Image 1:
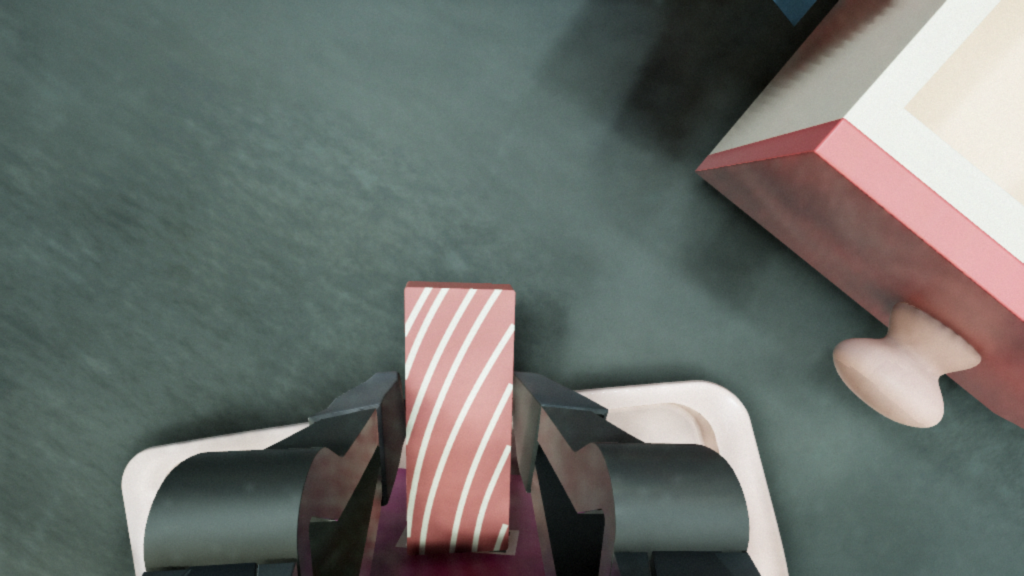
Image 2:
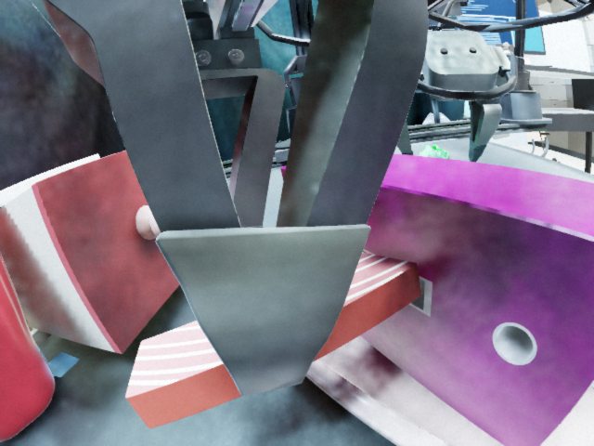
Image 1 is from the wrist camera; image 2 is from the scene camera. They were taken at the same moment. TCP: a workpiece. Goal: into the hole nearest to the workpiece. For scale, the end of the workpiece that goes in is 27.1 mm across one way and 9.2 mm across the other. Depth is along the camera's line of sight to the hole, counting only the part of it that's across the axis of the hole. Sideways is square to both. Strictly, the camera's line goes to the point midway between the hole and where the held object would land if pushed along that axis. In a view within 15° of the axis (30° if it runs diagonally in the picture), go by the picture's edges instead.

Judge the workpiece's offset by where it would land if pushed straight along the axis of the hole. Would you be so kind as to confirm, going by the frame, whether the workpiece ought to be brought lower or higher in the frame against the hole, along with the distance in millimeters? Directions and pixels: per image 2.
Lower, 2.0 mm
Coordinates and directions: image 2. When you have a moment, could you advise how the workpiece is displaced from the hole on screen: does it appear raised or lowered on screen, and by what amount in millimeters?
Raised, 2.0 mm
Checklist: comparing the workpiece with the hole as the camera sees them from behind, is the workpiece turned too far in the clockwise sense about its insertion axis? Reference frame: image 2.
No
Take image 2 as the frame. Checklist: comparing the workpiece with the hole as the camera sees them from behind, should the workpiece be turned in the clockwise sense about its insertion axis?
Yes
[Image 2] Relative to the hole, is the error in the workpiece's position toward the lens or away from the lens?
Toward the lens
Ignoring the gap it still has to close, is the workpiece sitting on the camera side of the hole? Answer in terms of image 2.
Yes
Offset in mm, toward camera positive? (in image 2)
1.5 mm
